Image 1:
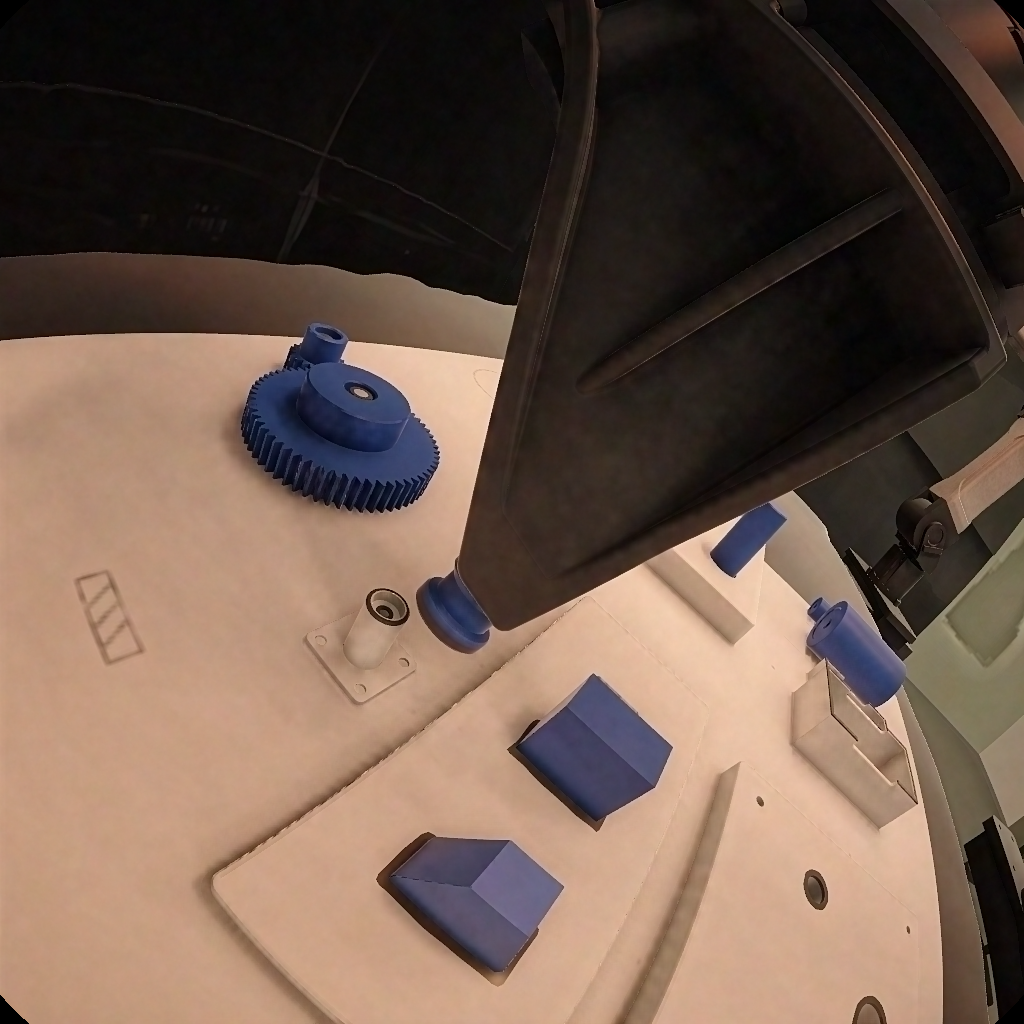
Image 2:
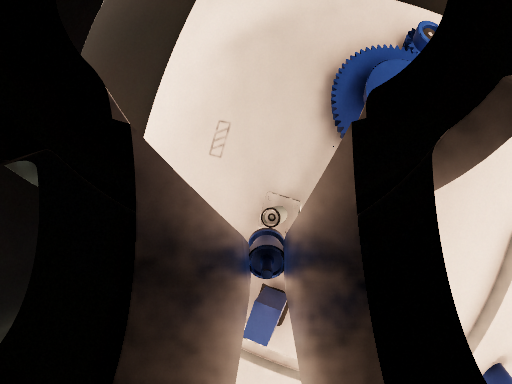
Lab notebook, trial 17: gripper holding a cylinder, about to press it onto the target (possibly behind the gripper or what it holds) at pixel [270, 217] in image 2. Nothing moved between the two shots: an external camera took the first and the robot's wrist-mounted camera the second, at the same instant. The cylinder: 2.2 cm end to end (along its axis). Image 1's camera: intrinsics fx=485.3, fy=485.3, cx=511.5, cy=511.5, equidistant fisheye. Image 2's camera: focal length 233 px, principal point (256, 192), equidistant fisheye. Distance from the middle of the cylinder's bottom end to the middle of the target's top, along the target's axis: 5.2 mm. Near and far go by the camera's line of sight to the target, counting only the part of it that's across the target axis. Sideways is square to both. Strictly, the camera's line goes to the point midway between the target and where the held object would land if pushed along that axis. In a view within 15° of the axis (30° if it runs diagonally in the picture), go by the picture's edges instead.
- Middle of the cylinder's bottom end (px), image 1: (446, 620)
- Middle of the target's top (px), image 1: (388, 605)
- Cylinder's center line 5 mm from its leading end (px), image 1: (467, 602)
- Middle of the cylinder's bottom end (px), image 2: (266, 244)
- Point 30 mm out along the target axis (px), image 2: (242, 228)
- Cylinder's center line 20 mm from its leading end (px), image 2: (266, 270)
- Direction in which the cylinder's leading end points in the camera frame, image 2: [0.04, -0.21, 0.98]
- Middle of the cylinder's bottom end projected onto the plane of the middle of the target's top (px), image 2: (270, 241)
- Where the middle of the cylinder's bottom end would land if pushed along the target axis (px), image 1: (434, 638)
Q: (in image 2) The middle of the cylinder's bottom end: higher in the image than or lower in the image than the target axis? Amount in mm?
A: Lower, 8.4 mm
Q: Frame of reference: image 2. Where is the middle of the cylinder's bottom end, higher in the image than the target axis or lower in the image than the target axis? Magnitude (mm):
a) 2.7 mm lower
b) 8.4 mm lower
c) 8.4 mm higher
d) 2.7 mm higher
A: b
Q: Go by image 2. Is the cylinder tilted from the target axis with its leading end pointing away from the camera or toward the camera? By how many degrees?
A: Away, 8°
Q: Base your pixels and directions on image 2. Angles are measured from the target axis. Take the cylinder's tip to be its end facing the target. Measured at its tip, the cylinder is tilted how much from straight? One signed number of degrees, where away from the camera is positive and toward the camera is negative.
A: +8°
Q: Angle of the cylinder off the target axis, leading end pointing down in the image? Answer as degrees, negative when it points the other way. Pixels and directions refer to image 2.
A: -19
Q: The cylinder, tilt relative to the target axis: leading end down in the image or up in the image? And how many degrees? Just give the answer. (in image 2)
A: Up, 19°
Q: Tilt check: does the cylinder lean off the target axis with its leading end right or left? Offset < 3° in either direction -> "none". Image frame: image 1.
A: Left
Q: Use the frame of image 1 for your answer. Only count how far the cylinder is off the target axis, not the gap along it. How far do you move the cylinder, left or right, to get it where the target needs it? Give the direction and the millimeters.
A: 9.9 mm left
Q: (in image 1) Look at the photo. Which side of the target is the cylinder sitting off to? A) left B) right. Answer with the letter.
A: B
